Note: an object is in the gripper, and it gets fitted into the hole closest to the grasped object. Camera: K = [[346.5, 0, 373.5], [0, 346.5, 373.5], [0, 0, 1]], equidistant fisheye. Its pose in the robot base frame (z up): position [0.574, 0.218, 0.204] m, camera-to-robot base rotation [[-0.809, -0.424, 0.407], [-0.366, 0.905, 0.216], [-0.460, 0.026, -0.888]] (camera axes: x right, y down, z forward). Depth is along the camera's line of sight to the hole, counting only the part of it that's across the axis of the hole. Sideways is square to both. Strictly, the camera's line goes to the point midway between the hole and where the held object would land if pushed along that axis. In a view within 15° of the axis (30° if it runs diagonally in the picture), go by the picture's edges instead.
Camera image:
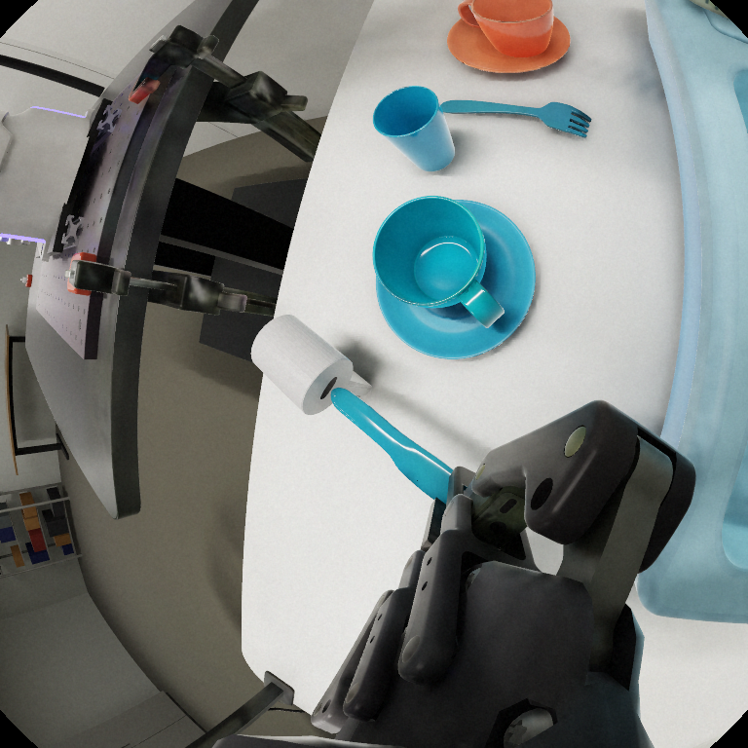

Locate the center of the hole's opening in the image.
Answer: [328, 388]

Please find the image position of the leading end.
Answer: [332, 391]

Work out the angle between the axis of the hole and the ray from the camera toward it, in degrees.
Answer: 65

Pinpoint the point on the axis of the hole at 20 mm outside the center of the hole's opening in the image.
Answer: [355, 411]

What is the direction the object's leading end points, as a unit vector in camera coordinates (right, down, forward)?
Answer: [-0.71, -0.53, 0.46]

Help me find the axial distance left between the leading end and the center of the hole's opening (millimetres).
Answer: 3

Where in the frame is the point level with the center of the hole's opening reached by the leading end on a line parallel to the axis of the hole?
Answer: [328, 387]

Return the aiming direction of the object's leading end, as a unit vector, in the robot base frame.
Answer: [0.99, -0.11, -0.10]

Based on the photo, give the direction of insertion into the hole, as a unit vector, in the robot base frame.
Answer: [0.98, -0.18, 0.00]

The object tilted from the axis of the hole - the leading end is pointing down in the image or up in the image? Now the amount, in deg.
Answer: 1° down

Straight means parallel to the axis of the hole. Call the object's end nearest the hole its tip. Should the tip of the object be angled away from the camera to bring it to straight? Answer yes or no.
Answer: no

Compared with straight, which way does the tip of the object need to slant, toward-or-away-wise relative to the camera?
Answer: Toward the camera
